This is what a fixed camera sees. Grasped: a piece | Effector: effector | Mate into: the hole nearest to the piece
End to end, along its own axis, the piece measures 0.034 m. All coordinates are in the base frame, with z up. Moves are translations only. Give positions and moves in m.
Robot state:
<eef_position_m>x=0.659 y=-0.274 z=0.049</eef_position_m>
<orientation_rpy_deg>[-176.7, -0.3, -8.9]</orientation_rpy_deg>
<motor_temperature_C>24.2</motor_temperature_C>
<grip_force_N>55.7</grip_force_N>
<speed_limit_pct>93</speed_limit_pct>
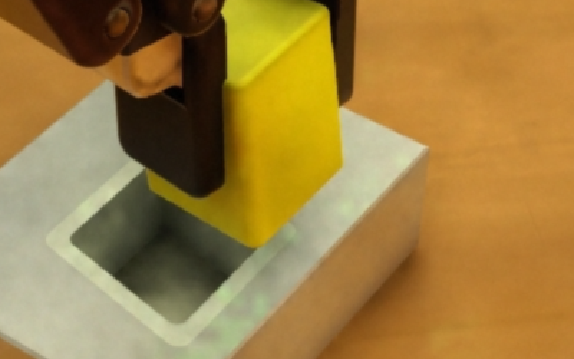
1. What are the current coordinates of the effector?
x=0.659 y=-0.274 z=0.049
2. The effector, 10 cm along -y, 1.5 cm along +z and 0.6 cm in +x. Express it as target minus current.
x=0.006 y=-0.100 z=0.015
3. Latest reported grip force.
55.7 N
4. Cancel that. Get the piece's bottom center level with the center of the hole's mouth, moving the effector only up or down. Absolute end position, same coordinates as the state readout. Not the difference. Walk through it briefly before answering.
Now at x=0.659 y=-0.274 z=0.049
Move by x=0.000 y=0.000 z=-0.011
x: 0.659 + 0.000 = 0.659
y: -0.274 + 0.000 = -0.274
z: 0.049 - 0.011 = 0.038
Final answer: x=0.659 y=-0.274 z=0.038
